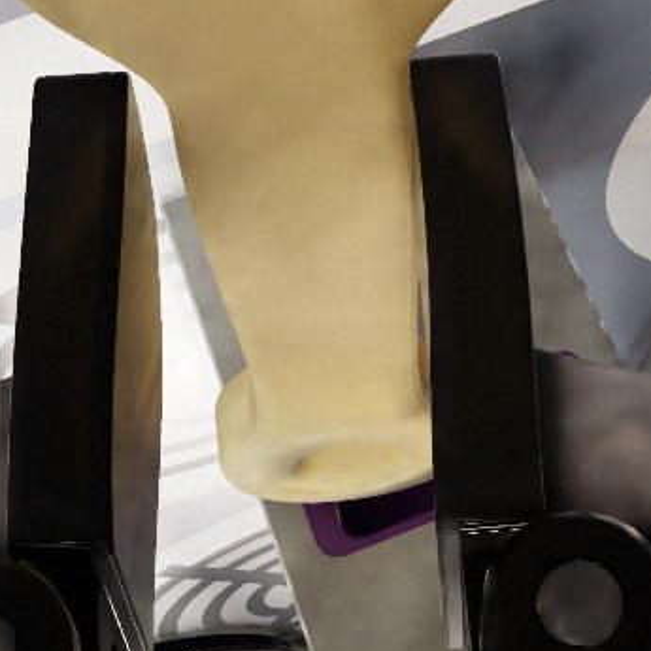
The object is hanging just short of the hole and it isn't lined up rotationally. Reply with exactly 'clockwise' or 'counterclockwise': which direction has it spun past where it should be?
clockwise

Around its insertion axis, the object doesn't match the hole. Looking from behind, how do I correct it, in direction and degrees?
Counter-clockwise by 12°

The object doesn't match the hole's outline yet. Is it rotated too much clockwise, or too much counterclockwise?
It's rotated too much clockwise.

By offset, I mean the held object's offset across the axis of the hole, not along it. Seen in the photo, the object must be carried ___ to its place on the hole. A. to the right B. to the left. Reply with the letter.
A

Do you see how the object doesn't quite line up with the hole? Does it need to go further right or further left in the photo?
It needs to go further right.

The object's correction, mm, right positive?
11.9 mm

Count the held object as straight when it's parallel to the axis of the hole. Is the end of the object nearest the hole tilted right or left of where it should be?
left

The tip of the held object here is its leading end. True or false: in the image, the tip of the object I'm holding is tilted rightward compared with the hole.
False

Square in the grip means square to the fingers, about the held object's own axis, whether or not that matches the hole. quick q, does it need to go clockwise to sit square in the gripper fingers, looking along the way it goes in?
yes

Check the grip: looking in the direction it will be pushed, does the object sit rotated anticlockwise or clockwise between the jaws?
It sits rotated anticlockwise between the jaws.
